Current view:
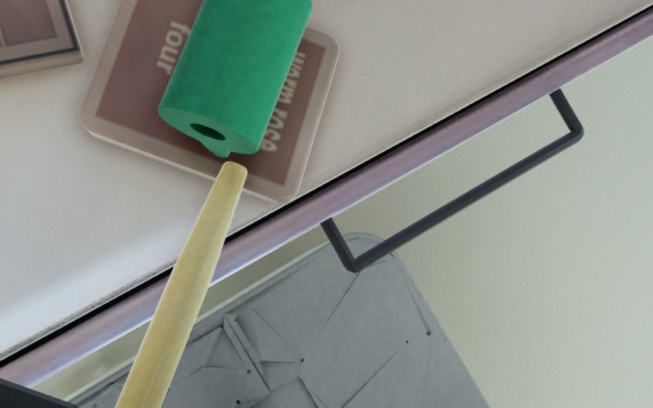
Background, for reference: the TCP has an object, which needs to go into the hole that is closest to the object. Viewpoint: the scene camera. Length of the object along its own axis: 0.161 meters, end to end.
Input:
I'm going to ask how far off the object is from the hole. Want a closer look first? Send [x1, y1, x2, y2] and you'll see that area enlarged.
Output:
[160, 100, 370, 310]
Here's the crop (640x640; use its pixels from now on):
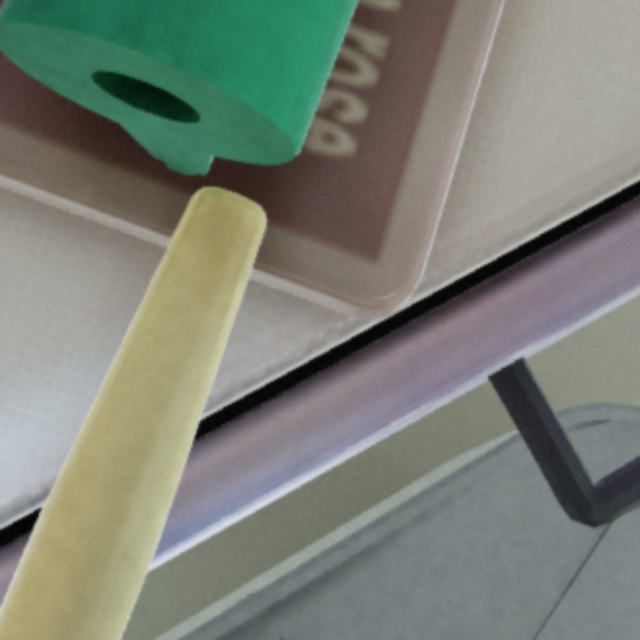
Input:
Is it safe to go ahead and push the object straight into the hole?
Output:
Not yet. Shift the object 10 mm left and 1 mm towards the camera. Then guide it straight in.
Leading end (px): (234, 197)
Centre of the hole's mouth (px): (146, 97)
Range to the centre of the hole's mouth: 18.9 cm
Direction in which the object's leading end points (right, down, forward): [0.33, -0.92, 0.19]
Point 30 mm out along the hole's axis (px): (19, 411)
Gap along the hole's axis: 5 mm
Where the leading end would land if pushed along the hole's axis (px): (255, 143)
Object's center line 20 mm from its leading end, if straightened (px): (153, 405)
